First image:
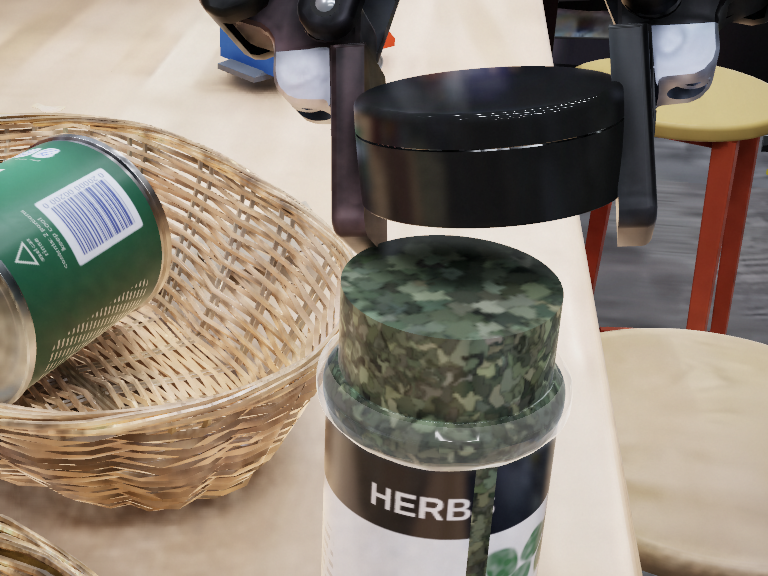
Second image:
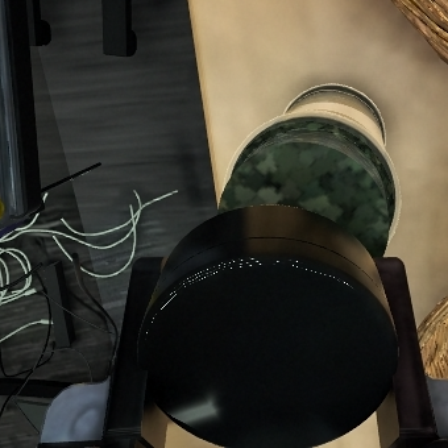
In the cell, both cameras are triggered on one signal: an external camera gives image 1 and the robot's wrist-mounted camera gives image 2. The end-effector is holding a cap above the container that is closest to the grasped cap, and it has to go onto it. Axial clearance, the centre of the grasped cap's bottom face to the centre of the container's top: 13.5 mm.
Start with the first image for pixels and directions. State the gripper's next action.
Swing the cap's rear end 8 degrees right and 8 degrees toward the camera, pivoting on its leading end. Shift the cap 6 mm left and 13 mm toward the camera. Then guide it straight on.
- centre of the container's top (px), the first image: [451, 283]
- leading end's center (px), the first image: [492, 191]
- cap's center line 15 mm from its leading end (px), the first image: [488, 112]
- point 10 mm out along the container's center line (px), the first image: [455, 234]
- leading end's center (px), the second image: [270, 304]
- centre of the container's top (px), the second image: [301, 227]
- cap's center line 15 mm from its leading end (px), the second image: [269, 351]
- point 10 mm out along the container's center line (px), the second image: [296, 243]
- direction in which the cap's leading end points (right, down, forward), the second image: [-0.01, -0.45, 0.90]
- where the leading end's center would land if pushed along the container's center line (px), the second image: [280, 277]
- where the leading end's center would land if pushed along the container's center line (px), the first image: [486, 254]

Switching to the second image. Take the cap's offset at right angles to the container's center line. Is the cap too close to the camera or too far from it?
Too far

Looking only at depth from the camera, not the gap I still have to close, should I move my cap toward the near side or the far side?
Toward the near side.
